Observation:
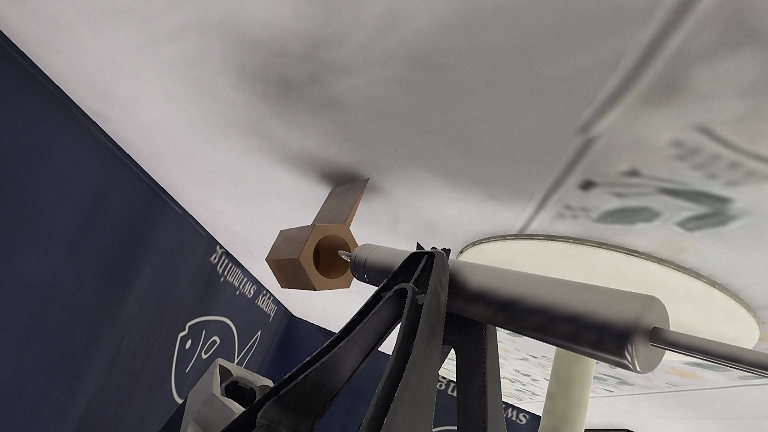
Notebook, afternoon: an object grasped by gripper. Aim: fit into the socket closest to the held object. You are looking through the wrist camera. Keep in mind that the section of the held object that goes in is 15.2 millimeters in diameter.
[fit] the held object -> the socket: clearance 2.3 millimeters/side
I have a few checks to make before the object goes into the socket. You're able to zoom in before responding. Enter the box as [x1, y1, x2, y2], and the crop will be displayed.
[270, 210, 410, 350]
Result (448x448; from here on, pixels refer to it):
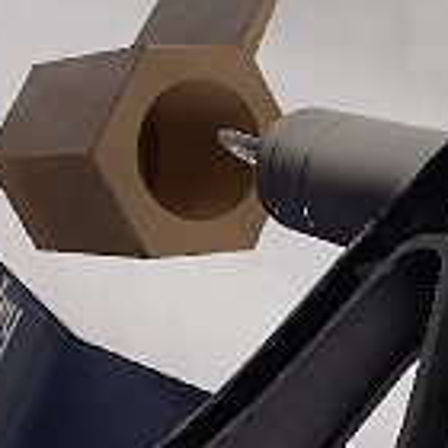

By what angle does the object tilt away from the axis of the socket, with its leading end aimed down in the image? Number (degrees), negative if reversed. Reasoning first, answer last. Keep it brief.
Leading end at [239, 151]
30 mm back along its center line: [364, 182]
If it were straight, that would be at [375, 145]
The difference has a component of 36.7 px down in the image
At about 8.77 px/mm, that's 36.7 / 8.77 = 4.2 mm
Its tail end leans asin(4.2 / 30) = 8° that way, so its leading end points up in the image
Answer: -8

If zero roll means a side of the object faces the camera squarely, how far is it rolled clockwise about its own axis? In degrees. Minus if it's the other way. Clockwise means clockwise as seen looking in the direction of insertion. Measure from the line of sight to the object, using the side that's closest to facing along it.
15
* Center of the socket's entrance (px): [201, 149]
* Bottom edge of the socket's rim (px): [203, 221]
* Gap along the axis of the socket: 10.1 mm
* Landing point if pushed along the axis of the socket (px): [201, 152]
